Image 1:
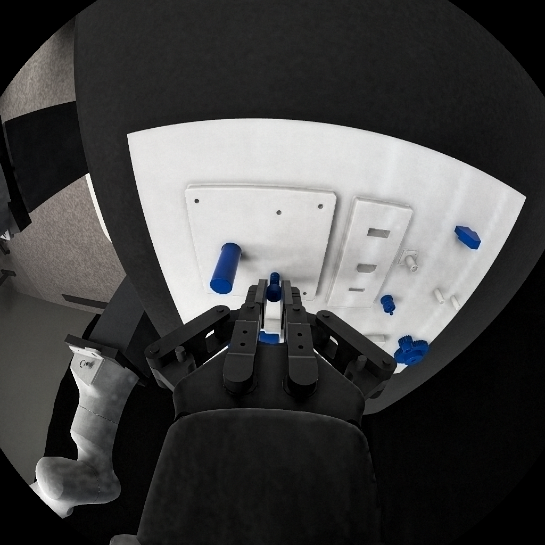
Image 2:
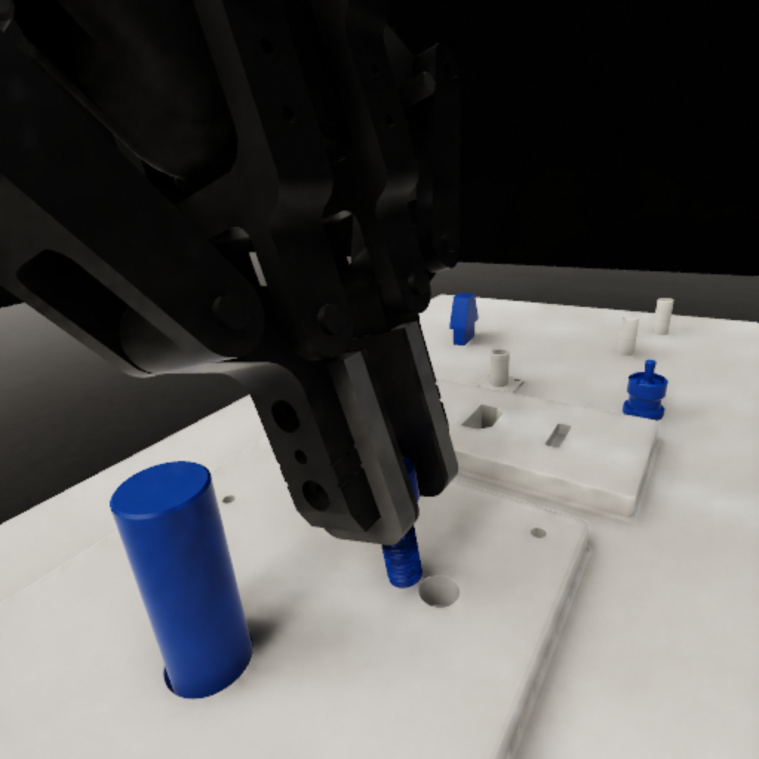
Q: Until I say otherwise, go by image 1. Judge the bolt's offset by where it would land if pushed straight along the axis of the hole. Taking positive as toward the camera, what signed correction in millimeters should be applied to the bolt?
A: -8.4 mm
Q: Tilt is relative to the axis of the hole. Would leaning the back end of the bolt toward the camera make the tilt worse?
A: Yes
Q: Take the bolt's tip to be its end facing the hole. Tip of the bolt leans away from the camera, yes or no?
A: Yes
